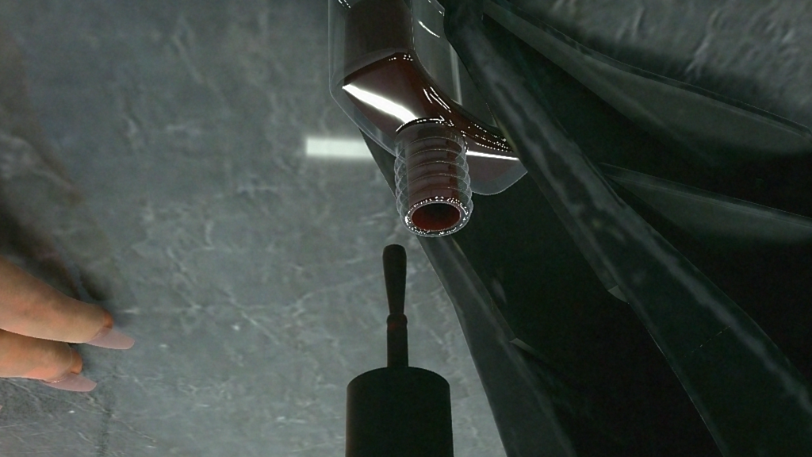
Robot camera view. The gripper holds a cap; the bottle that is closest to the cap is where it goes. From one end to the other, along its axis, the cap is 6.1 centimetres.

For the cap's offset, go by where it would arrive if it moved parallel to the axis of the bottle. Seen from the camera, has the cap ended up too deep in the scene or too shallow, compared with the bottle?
Too deep

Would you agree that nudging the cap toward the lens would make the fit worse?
No

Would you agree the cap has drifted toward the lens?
No

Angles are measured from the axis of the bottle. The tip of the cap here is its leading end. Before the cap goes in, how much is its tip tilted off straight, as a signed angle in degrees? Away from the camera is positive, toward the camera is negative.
+2.3°

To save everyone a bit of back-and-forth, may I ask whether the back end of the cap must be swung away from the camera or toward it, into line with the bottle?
Away

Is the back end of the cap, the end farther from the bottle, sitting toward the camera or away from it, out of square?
Toward the camera

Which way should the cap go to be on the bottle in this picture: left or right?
right
